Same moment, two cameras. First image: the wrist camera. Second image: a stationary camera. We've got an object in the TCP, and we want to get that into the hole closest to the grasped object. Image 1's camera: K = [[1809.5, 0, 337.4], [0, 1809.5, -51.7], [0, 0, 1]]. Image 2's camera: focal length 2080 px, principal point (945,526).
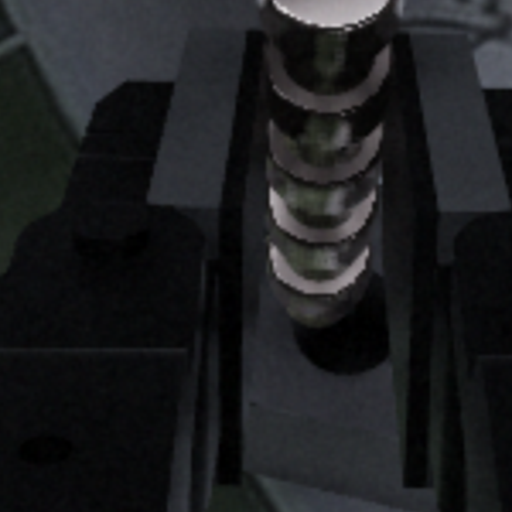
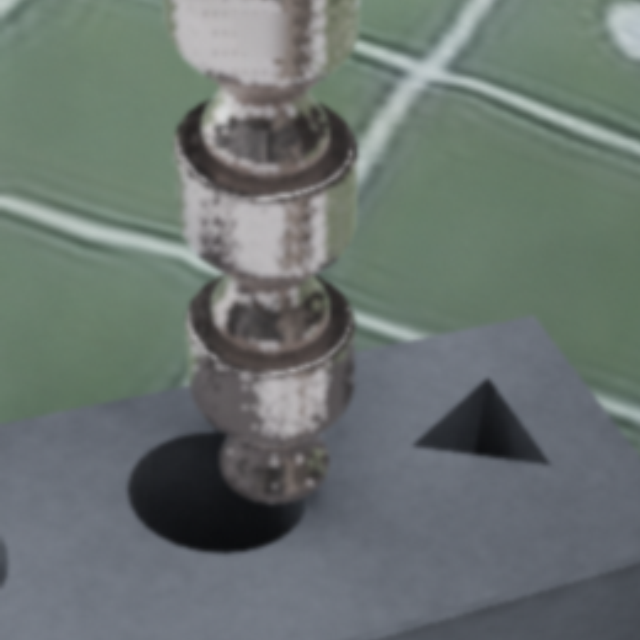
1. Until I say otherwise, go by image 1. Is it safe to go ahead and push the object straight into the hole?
Not yet. Swing the object's upper end 5.4 degrees left, pivoting on its bottom. Shift the object 2.7 mm right and 2.8 mm closer to the camera. Then guide it straight in.

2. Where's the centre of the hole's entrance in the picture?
(347,319)

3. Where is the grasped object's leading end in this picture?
(317,295)

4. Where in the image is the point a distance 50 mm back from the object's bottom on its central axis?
(325,118)

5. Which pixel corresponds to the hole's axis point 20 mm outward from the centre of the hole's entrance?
(334,260)

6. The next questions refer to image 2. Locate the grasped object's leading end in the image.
(275,468)

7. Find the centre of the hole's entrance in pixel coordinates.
(219,491)

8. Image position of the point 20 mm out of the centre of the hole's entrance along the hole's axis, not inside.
(233,288)

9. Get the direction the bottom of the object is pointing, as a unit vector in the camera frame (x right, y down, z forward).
[-0.21, 0.66, 0.72]

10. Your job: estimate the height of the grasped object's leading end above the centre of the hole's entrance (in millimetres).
2.5 mm

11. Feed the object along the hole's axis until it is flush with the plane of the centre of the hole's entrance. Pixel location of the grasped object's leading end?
(273,491)

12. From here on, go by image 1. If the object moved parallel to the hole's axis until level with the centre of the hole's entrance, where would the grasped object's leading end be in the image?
(319,302)

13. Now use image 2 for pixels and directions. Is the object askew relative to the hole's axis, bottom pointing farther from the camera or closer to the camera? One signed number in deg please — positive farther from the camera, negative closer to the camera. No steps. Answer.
3.4

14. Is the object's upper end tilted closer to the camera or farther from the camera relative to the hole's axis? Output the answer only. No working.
Closer

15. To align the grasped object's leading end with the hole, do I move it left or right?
Left

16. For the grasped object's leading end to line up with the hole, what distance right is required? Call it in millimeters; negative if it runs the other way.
-3.9
